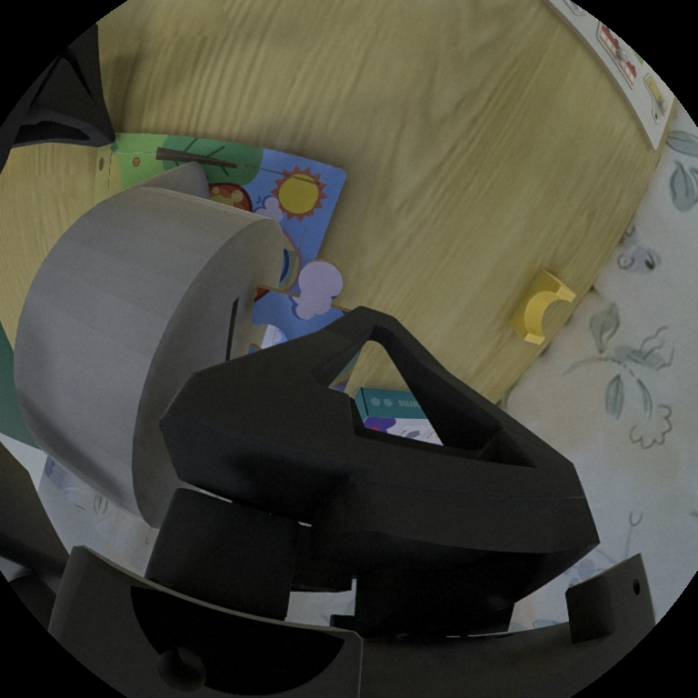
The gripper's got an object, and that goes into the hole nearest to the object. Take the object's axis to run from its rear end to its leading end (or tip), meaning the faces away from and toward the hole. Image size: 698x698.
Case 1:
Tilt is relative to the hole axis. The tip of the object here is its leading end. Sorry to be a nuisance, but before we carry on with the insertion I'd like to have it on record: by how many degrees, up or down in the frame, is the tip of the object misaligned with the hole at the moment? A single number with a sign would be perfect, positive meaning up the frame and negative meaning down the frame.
-5°
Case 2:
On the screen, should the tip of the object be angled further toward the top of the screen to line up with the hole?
Yes
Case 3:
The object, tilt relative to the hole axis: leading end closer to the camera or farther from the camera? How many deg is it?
1° farther
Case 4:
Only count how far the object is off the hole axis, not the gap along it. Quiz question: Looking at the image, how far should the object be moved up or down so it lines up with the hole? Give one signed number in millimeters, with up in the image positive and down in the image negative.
-20 mm
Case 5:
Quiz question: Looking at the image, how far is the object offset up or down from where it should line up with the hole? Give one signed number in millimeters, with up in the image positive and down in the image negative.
+20 mm
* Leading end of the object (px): [250, 333]
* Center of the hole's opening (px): [225, 379]
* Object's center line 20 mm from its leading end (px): [300, 347]
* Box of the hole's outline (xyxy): [220, 295, 239, 432]
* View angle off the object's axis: 78°
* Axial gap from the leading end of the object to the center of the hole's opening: 3 mm
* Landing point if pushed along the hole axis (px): [242, 330]
